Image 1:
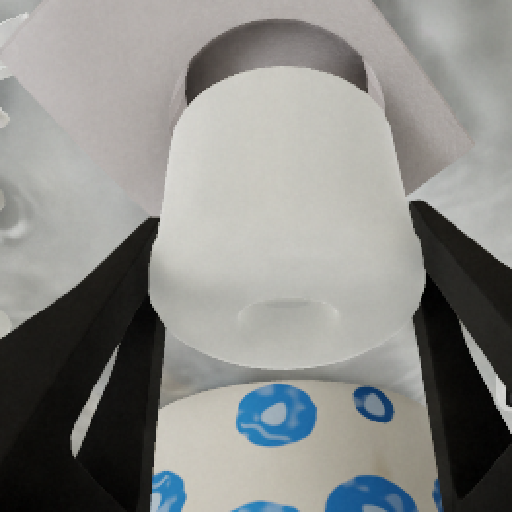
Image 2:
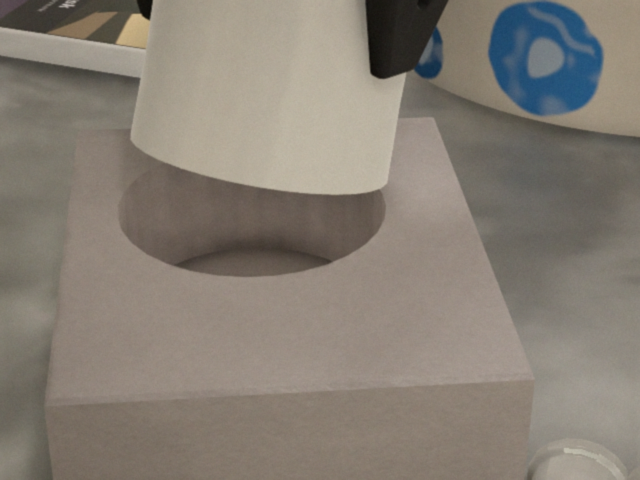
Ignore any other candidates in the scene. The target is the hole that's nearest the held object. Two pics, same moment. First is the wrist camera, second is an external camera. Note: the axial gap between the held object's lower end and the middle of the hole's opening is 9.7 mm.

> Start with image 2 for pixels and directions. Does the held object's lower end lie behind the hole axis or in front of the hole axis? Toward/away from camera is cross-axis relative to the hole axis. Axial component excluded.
Behind
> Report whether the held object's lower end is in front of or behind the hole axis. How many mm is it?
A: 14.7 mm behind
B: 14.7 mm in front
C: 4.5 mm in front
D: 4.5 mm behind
D
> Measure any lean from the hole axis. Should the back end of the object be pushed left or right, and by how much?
Left, 11°
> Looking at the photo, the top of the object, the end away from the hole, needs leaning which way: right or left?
left
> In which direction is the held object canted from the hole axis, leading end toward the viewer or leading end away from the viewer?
Toward
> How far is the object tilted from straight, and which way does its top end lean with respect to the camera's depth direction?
15 degrees, top end away from the camera
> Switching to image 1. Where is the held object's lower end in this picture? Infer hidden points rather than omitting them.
[282, 158]
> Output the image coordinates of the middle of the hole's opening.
[277, 127]
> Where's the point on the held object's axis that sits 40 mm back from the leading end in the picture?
[287, 292]
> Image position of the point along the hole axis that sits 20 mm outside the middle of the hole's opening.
[278, 159]
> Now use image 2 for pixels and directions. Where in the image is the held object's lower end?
[259, 156]
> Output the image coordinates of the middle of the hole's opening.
[252, 205]
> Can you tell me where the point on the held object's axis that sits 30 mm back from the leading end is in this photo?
[283, 22]
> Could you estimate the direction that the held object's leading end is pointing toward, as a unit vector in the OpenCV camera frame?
[-0.18, 0.95, 0.26]
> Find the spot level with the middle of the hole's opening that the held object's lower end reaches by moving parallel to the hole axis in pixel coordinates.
[260, 195]
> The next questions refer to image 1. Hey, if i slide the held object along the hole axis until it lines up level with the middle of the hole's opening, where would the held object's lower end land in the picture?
[281, 143]
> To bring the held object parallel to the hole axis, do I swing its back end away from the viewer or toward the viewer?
Toward
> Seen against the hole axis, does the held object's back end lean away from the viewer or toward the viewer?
Away
